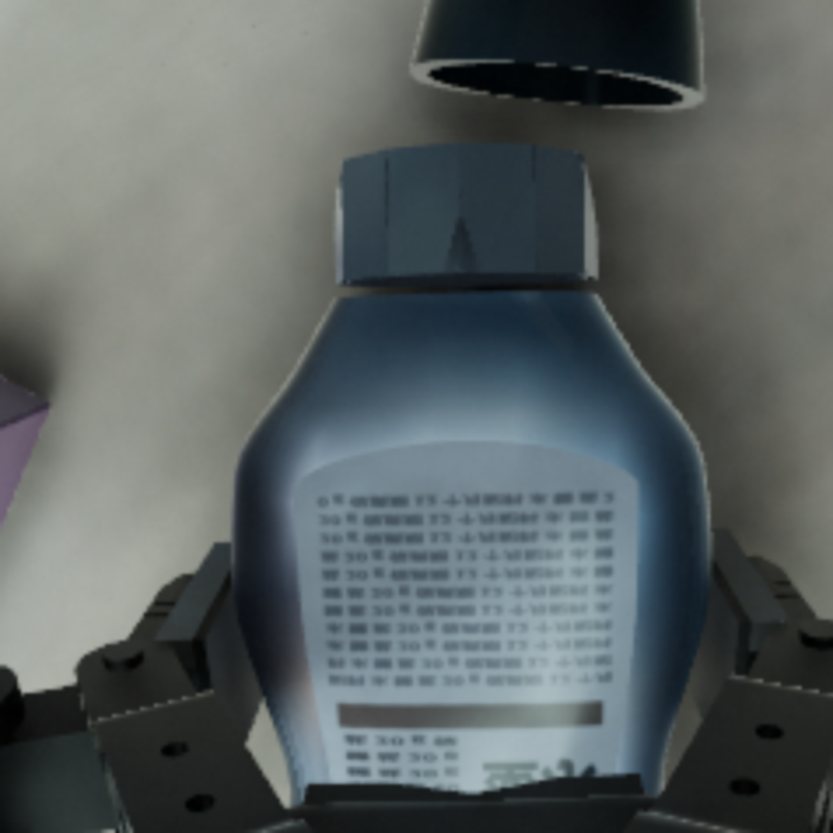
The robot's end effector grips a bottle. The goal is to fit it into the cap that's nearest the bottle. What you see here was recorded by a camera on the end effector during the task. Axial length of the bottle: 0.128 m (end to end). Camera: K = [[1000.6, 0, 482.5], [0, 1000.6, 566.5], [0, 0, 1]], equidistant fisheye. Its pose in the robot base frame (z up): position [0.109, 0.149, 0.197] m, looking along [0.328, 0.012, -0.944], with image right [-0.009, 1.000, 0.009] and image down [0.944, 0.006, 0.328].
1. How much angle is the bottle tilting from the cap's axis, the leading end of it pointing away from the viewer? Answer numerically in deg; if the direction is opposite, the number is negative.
6
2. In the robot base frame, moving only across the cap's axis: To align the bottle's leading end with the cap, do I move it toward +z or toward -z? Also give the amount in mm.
Hard to tell from this view: somewhere between 5 mm -z and 8 mm +z. I'd look again from closer, or from another side.
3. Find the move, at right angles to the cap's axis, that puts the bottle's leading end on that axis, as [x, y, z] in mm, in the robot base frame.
[0.9, 11.4, -0.3]
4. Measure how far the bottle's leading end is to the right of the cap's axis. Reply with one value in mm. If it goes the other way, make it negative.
-11
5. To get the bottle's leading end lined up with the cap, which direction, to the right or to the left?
right
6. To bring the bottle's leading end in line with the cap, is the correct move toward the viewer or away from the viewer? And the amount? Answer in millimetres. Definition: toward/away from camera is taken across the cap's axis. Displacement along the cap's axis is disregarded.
Can't tell exactly from this view: somewhere between 12 mm toward and 3 mm away. A closer look or another angle would help.
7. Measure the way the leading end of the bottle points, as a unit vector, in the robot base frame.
[-0.99, -0.03, -0.10]
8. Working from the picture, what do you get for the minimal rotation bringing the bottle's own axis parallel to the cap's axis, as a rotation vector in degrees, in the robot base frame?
[0, 6, -6]
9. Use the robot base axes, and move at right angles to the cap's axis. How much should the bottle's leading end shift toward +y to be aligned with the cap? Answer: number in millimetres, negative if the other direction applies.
11
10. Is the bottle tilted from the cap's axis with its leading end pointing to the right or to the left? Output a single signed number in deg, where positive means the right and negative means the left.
-6
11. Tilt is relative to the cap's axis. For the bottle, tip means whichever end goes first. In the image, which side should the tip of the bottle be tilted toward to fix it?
Right
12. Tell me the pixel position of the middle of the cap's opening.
(555, 85)
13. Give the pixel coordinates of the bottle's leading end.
(463, 164)
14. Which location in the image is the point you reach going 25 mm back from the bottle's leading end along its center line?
(466, 346)
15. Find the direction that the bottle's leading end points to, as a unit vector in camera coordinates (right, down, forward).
[-0.02, -0.97, -0.23]
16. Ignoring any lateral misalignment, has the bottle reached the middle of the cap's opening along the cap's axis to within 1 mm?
no
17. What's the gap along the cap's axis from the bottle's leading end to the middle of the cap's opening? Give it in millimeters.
12 mm
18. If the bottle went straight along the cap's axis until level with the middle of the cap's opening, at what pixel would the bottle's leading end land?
(471, 77)
